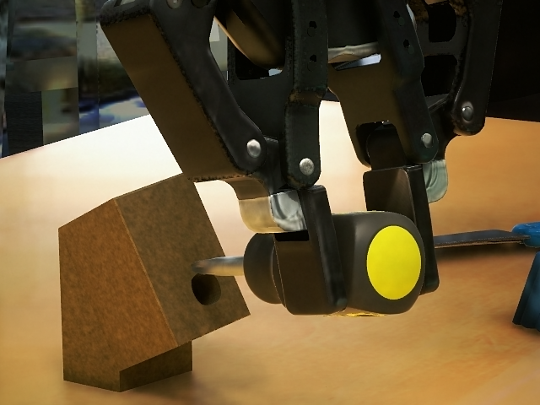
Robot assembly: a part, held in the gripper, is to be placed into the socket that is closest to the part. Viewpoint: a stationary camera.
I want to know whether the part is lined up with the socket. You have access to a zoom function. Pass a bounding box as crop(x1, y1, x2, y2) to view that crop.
crop(100, 200, 260, 360)
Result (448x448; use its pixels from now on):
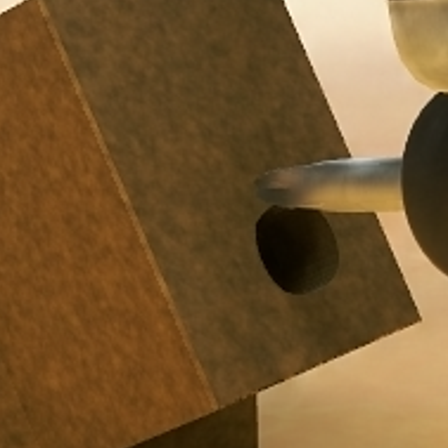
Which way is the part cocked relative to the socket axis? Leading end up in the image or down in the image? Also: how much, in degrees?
up, 14°
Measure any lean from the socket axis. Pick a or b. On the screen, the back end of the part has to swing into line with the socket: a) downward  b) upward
b
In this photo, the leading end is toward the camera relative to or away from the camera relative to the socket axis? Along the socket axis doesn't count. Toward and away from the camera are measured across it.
toward
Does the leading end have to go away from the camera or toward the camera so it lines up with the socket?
away
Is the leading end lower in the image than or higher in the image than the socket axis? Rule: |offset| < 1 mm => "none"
higher
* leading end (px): [262, 187]
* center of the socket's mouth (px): [296, 246]
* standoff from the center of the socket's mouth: 0.0104 m
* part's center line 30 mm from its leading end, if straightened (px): [408, 119]
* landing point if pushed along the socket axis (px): [214, 210]
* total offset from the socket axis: 0.0119 m
